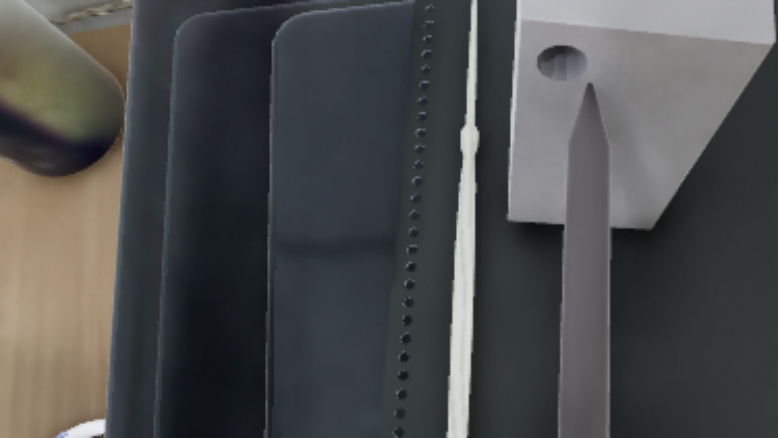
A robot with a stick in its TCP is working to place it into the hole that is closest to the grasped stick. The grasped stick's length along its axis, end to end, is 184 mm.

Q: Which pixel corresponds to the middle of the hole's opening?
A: (562, 63)
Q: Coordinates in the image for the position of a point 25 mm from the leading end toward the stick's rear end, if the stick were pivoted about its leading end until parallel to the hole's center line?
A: (589, 203)
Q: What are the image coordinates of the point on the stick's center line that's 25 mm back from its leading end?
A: (587, 199)
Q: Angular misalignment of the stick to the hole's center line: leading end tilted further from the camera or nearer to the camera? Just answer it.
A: further
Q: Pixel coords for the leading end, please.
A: (589, 82)
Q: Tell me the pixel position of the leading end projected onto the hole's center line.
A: (561, 73)
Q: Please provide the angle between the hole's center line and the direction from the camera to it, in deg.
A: 52
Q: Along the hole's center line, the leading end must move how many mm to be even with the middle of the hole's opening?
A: 2 mm
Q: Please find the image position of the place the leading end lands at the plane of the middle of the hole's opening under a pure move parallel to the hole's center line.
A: (589, 73)
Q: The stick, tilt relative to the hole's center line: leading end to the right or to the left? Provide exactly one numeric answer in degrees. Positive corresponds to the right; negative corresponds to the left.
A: 1
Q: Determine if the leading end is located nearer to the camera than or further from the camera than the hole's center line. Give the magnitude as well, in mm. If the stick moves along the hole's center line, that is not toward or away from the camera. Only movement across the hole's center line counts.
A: 3 mm further
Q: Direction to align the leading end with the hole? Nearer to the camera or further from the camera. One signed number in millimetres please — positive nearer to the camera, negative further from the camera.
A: 3
